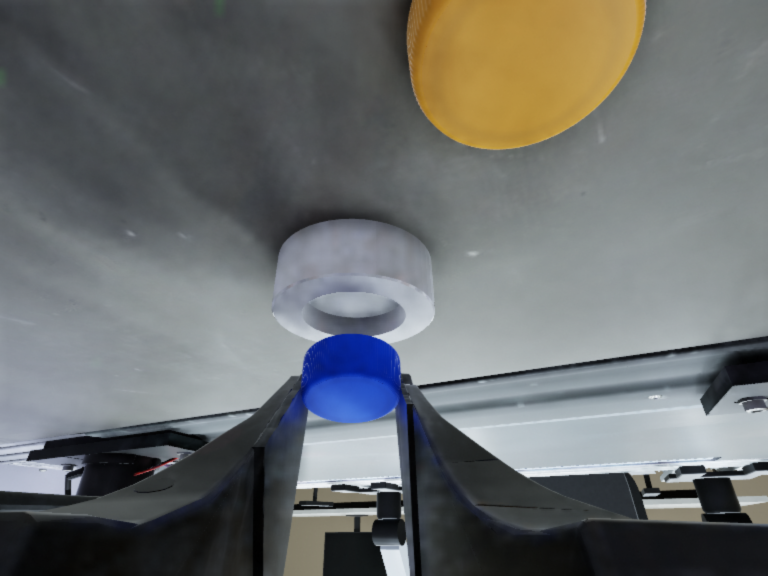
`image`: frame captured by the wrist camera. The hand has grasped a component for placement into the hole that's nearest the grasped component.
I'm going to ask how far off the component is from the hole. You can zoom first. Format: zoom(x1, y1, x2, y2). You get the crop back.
zoom(260, 230, 440, 410)
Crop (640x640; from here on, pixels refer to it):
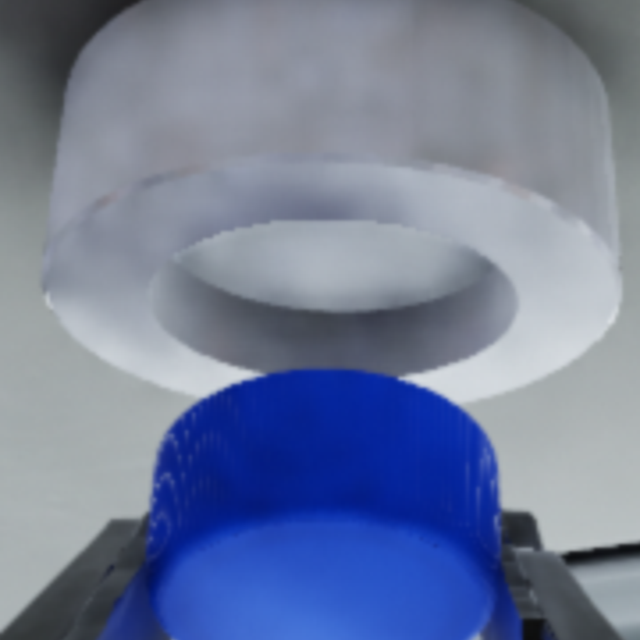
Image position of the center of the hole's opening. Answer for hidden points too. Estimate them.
[334, 308]
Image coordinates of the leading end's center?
[327, 476]
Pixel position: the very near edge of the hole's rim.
[337, 218]
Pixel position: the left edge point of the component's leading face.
[154, 474]
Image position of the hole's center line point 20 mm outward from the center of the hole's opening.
[328, 513]
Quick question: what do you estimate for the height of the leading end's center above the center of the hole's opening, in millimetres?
15.8
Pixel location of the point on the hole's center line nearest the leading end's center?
[329, 467]
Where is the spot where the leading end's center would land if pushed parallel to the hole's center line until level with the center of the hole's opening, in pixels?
[332, 320]
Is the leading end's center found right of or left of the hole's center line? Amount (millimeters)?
0.2 mm left
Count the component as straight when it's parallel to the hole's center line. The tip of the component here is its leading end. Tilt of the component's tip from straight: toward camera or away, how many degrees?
Away, 16°
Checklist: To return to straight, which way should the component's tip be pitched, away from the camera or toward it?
The tip should be pitched 16° toward the camera.
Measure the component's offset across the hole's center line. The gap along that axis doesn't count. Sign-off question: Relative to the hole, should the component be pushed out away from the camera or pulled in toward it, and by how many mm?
In toward the camera, 2.6 mm
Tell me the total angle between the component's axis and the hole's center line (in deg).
16
